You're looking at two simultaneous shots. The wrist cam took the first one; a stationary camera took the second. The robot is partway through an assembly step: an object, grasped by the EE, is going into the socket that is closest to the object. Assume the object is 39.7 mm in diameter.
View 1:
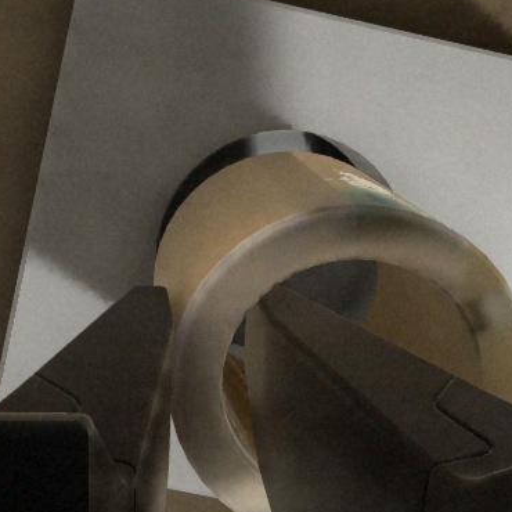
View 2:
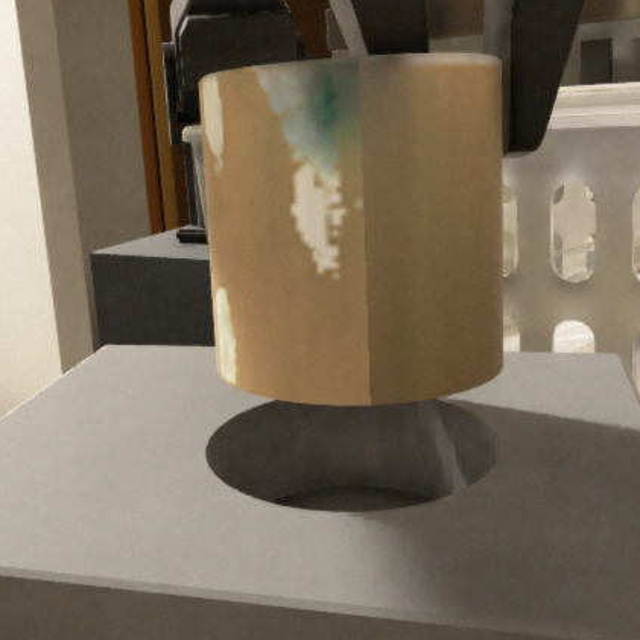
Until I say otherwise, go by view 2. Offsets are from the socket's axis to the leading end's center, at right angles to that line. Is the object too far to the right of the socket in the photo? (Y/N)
Y
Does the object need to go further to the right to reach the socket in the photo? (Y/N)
N
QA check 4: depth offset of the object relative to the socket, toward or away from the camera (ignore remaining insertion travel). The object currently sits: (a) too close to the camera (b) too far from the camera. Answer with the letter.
b
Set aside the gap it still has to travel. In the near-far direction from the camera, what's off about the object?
It's too far from the camera.
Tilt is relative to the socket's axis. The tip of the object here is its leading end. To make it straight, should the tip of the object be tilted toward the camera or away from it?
The tip should be tilted 3° away from the camera.
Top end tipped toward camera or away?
away
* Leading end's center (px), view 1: [285, 281]
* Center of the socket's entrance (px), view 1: [282, 257]
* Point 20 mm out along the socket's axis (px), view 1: [308, 285]
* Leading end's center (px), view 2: [356, 360]
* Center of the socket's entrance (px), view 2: [349, 440]
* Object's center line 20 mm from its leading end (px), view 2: [351, 220]
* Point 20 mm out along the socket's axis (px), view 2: [342, 306]
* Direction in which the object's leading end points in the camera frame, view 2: [0.06, 0.98, 0.16]
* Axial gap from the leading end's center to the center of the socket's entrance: 11.5 mm
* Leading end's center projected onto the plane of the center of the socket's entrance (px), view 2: [360, 436]
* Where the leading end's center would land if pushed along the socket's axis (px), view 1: [271, 266]
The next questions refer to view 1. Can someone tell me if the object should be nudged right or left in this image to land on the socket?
It should be nudged right.
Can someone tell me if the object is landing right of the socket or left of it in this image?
It's landing left of it.
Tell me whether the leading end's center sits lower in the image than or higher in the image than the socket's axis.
Lower
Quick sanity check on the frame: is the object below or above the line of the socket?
Below
